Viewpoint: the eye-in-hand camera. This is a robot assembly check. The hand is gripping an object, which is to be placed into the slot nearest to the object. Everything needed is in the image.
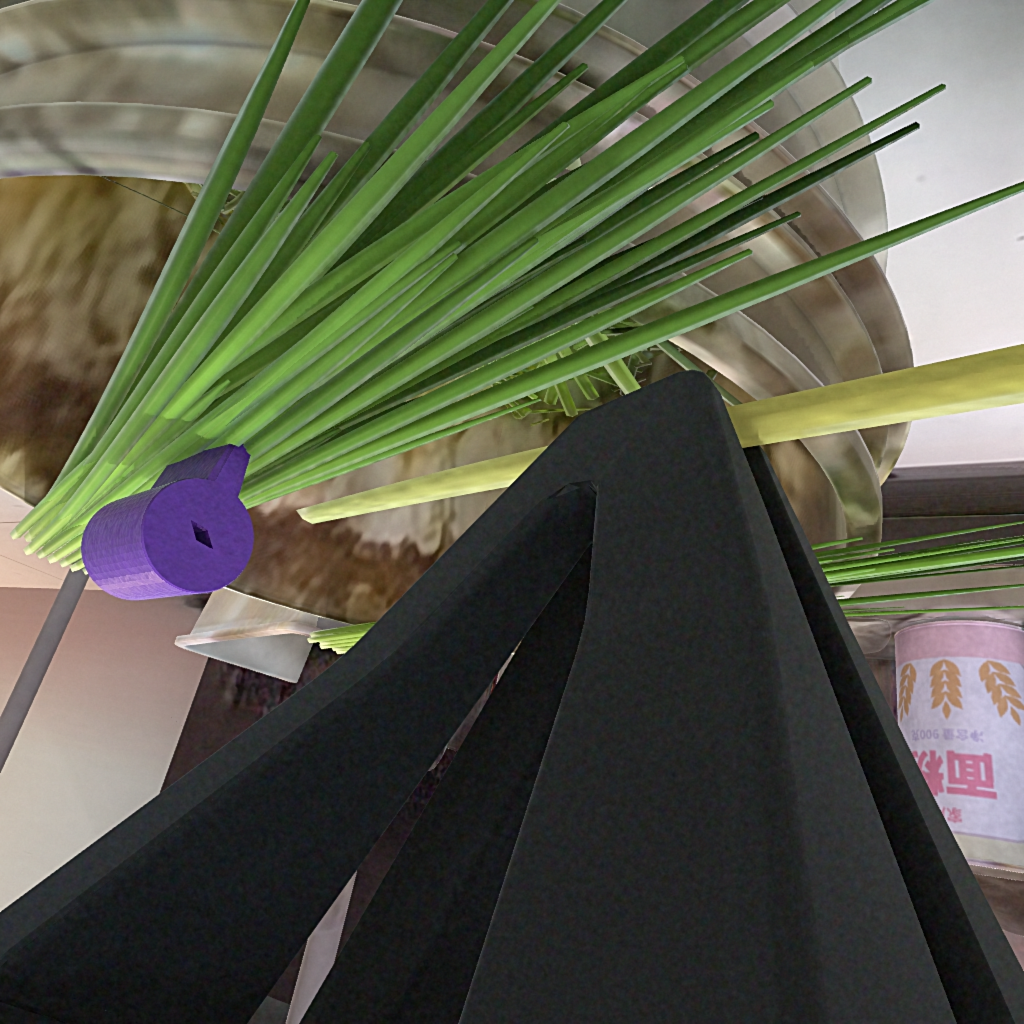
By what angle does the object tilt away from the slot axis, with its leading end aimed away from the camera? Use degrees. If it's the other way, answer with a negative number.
11
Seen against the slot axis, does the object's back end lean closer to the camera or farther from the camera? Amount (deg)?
11° closer
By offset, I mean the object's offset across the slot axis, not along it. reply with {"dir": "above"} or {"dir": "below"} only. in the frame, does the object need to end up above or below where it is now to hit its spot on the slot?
{"dir": "above"}
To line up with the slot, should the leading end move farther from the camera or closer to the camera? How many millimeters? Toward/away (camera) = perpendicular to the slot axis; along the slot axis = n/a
3.1 mm closer
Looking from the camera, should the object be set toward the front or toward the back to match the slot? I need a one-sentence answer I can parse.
It should be set toward the front.
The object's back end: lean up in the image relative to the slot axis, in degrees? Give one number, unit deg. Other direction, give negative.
-1
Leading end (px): (302, 517)
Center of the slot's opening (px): (201, 534)
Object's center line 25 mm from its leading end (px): (364, 505)
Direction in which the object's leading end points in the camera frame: [-0.63, 0.08, 0.77]
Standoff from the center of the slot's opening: 32.4 mm
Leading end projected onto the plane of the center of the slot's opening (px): (215, 535)
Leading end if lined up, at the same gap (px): (287, 516)
